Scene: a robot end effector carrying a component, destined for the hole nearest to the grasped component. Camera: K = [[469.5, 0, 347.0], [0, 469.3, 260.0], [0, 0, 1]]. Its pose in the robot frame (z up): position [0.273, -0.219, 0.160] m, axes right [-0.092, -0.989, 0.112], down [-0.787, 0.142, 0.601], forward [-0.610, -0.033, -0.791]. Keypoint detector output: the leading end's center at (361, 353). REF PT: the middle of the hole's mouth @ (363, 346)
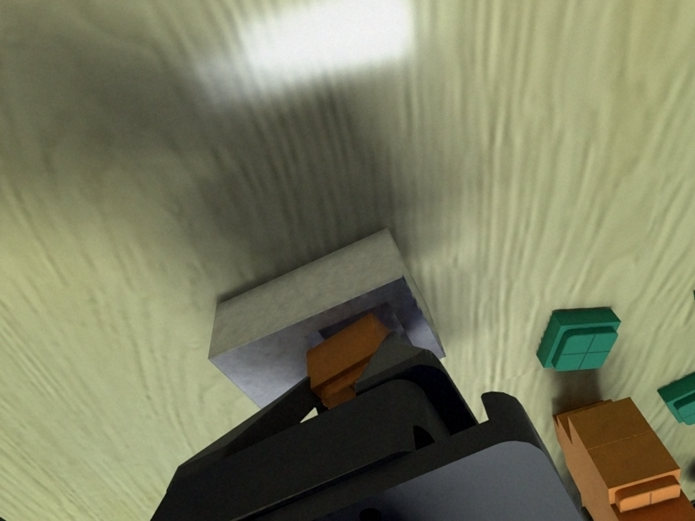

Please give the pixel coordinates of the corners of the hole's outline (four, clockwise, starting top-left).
(303, 336), (386, 301), (419, 355), (343, 385)
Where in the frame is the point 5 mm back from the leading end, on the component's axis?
(362, 363)
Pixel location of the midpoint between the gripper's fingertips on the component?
(363, 362)
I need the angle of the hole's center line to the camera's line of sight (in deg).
48.2
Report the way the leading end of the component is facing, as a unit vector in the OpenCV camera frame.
[-0.11, -0.58, 0.81]
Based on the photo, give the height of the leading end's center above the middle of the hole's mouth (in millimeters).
1.7
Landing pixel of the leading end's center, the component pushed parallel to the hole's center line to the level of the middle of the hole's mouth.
(360, 350)
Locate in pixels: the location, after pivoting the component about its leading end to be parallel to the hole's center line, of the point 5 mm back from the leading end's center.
(363, 363)
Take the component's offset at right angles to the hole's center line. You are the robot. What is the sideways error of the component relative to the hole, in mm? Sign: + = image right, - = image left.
-1.5 mm
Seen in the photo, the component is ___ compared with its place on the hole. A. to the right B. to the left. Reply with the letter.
B
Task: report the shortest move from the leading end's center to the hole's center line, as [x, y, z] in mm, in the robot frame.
[2.4, -1.3, 0.0]
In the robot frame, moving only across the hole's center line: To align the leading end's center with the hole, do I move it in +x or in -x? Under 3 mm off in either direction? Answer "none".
none
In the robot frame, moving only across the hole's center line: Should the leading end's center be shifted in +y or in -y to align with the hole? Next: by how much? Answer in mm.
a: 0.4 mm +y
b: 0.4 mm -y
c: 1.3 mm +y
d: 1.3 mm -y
d
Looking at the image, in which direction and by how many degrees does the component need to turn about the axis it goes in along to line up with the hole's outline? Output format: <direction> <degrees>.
clockwise 10.2
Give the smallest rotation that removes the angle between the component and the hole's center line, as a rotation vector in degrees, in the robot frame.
[0, -2, 0]
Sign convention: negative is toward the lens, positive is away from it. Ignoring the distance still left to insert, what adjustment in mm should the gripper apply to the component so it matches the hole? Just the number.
-2.3
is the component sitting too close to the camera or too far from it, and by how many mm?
too far from the camera, 2.3 mm
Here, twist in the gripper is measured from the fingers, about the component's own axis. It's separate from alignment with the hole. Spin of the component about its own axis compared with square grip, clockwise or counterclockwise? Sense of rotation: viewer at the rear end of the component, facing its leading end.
Counterclockwise
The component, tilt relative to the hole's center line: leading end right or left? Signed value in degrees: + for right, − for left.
0.1
